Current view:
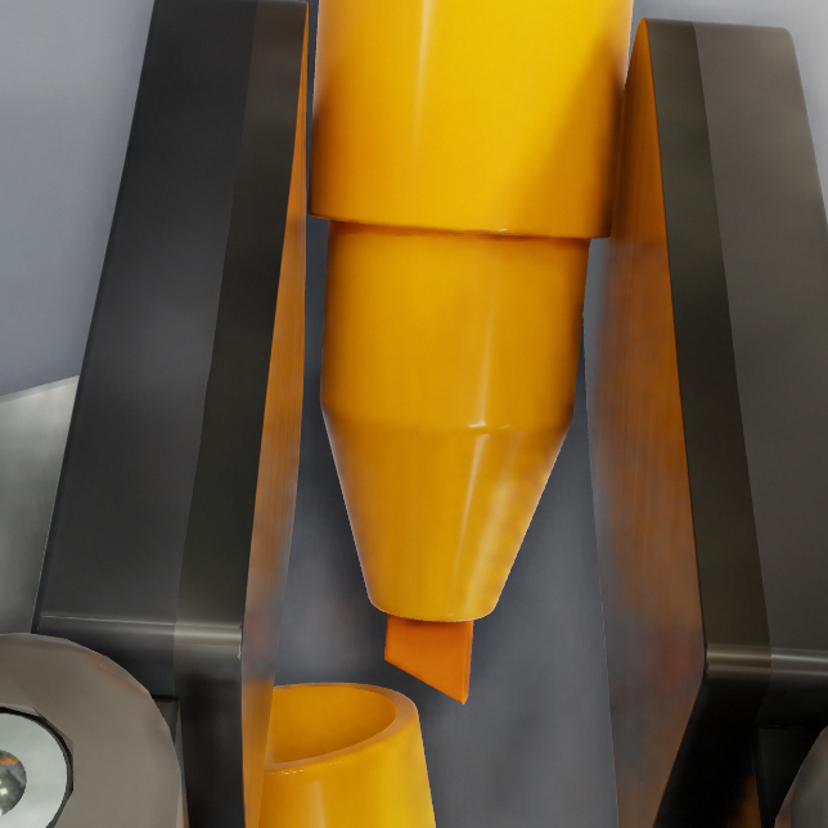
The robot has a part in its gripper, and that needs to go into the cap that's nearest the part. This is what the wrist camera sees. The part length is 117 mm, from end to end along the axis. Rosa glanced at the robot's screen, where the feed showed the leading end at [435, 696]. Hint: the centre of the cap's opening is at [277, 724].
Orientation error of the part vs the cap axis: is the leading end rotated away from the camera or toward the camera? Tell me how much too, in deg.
1° away
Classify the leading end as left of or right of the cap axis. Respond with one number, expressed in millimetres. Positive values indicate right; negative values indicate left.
+8.9
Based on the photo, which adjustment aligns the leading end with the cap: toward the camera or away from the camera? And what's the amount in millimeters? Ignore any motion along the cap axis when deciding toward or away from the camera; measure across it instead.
3.5 mm away
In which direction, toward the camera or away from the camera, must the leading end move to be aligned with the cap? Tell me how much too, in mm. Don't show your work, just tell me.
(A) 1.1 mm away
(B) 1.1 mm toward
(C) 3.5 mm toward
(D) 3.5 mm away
D
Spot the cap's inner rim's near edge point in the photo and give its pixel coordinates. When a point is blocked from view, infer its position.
[276, 764]
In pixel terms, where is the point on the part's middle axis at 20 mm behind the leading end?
[461, 337]
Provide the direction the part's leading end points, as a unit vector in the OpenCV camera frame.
[-0.07, 1.00, 0.05]
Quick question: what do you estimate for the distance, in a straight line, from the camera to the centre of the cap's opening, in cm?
10.4 cm
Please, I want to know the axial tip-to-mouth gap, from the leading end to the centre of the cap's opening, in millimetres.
1.5
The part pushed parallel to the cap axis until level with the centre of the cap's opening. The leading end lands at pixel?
[438, 722]
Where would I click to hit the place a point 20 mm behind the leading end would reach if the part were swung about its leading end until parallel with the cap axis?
[397, 338]
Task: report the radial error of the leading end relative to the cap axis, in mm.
9.6
